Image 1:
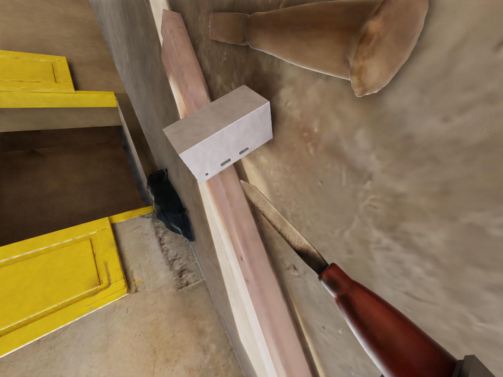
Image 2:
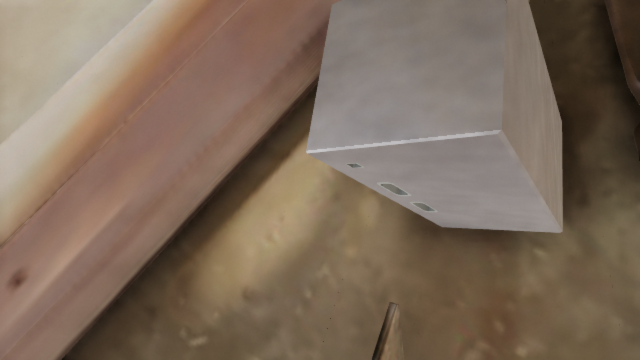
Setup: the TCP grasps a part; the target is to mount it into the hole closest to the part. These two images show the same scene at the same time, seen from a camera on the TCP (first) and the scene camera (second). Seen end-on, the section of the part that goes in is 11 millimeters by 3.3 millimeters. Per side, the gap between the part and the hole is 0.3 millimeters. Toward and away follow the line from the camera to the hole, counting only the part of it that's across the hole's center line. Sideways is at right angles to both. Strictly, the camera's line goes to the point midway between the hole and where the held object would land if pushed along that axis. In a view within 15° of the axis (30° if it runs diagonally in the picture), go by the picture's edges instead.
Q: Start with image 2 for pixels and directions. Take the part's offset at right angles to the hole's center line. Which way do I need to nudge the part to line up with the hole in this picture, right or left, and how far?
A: Left, 3.0 mm

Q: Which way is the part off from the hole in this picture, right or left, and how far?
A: Right, 3.0 mm

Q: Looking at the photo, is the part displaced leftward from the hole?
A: No

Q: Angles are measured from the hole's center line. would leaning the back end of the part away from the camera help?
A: no

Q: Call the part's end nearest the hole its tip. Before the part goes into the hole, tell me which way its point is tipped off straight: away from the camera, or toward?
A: Toward

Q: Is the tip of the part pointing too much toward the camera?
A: Yes

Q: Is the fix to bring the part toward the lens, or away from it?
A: Away from the lens, 2.9 mm.
